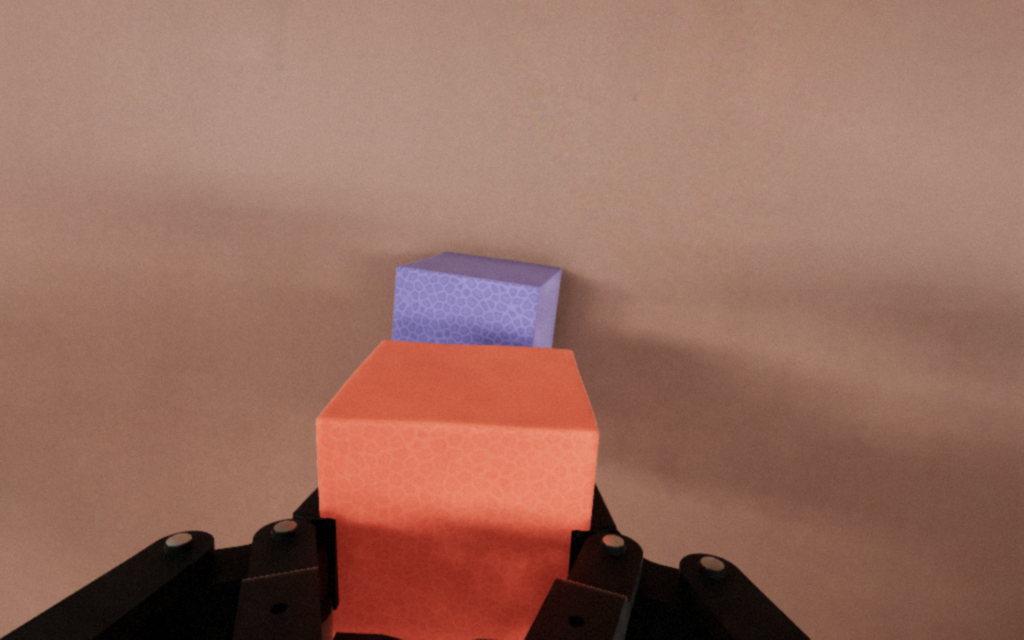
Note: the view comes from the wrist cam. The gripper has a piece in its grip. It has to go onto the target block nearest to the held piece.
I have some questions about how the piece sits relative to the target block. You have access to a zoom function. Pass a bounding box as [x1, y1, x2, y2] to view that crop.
[250, 190, 700, 640]
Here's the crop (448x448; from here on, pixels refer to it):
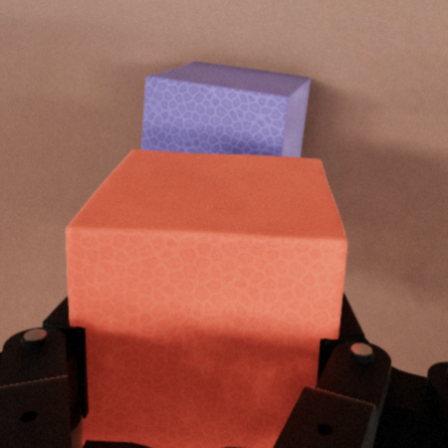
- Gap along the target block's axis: 43.8 mm
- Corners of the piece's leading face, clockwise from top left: (130, 147), (321, 157), (308, 326), (132, 317)
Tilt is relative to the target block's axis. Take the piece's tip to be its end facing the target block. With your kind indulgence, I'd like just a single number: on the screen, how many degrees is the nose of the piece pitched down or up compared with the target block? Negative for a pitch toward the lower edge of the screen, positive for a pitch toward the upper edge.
+2°
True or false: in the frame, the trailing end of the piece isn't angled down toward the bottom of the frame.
False
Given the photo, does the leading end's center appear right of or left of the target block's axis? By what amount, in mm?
Right, 19.2 mm
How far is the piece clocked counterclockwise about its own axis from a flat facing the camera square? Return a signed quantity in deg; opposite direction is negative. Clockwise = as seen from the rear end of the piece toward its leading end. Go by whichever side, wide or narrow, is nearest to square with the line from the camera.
+8
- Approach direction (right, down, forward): [0.22, -0.21, 0.95]
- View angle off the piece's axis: 26°
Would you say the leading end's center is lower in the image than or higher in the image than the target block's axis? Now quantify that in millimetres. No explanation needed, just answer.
Lower, 15.4 mm
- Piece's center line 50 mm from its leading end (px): (206, 331)
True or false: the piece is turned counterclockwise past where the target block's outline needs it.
True
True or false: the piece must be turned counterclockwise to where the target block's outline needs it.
False
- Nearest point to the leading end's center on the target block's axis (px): (166, 192)
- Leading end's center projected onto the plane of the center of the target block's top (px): (253, 197)
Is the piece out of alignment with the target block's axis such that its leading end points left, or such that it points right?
Left
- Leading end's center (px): (222, 241)
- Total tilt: 12°
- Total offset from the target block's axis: 24.6 mm
